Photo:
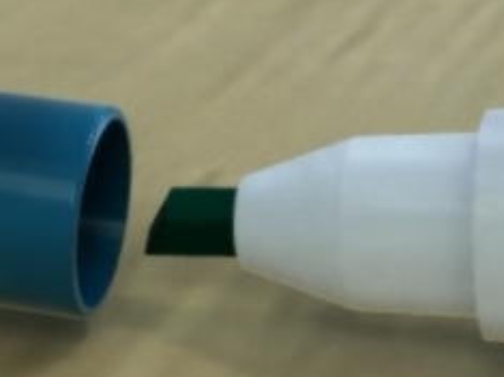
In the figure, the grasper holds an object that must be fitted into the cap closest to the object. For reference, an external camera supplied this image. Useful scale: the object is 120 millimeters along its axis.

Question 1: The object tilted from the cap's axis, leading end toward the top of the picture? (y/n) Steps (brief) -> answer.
Leading end at [142, 228]
20 mm back along its center line: [422, 232]
If it were straight, that would be at [421, 269]
The difference has a component of 36.7 px toward the top of the picture
At about 14.5 px/mm, that's 36.7 / 14.5 = 2.5 mm
Its tail end leans asin(2.5 / 20) = 7° that way, so its leading end points toward the bottom of the picture
Answer: No
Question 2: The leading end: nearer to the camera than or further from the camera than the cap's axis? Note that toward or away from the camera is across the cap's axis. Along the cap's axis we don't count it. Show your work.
Leading end at [142, 228], cap at [103, 213]
Gap along the axis ≈ 0.9 mm
Pushed straight in, it lands at [130, 226]
Its miss has a component of 27.8 px further from the camera
Scale that way ≈ 3.47 px/mm
Offset = 27.8 / 3.47 = 8.0 mm
Answer: Further
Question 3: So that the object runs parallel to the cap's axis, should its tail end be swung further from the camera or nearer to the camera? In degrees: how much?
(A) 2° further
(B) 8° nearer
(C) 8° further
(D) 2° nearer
A
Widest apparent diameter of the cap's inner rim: 192 px
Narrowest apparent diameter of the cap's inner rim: 47 px
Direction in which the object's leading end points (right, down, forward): [-0.96, 0.00, 0.26]
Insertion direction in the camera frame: [-0.96, -0.13, 0.23]
